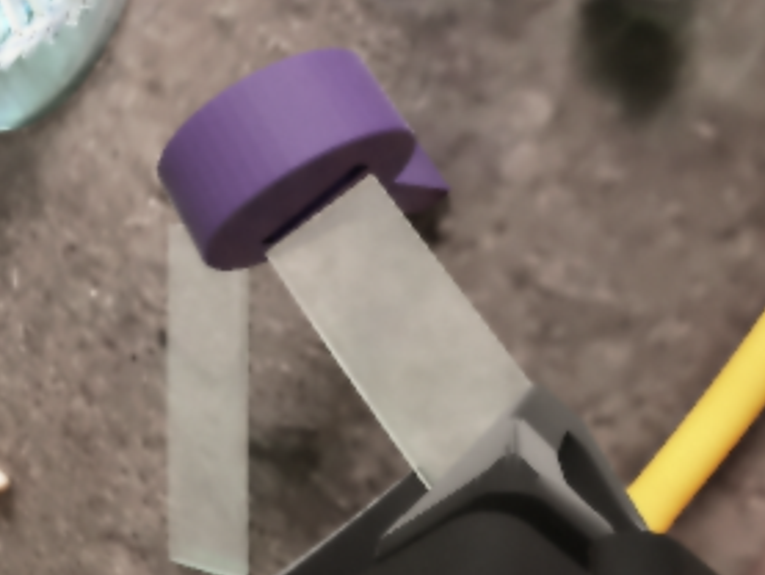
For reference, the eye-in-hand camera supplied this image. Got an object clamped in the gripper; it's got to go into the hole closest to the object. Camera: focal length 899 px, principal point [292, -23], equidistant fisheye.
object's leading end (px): [320, 215]
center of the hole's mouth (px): [313, 205]
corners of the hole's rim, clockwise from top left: [257, 244], [356, 164], [370, 165], [273, 243]
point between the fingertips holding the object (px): [496, 448]
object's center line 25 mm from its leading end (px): [388, 310]
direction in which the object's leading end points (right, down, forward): [-0.53, -0.68, 0.50]
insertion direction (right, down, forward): [-0.49, -0.72, 0.49]
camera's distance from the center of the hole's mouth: 19.1 cm
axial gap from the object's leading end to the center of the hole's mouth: 3 mm
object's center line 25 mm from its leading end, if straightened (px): [382, 314]

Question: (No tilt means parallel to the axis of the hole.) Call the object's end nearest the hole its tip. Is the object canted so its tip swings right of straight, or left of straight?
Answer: Left

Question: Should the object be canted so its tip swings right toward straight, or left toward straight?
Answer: Right

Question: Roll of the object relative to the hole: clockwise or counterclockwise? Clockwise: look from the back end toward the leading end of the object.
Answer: clockwise

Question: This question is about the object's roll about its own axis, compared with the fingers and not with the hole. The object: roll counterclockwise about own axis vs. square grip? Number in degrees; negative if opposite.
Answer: -18
